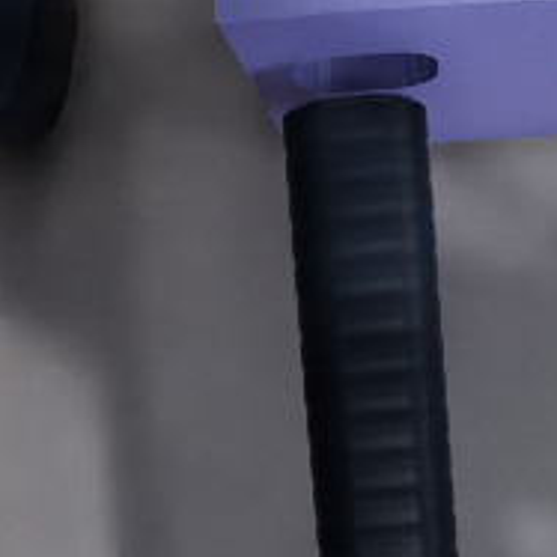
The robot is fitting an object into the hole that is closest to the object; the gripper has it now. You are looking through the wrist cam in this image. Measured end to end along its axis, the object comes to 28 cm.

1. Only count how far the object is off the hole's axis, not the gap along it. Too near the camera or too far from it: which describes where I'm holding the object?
Too near the camera.
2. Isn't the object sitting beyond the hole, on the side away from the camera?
No
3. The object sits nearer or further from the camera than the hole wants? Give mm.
Nearer, 3.1 mm.
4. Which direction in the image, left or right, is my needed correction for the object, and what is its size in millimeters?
Right, 3.4 mm
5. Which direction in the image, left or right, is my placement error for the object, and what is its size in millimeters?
Left, 3.4 mm
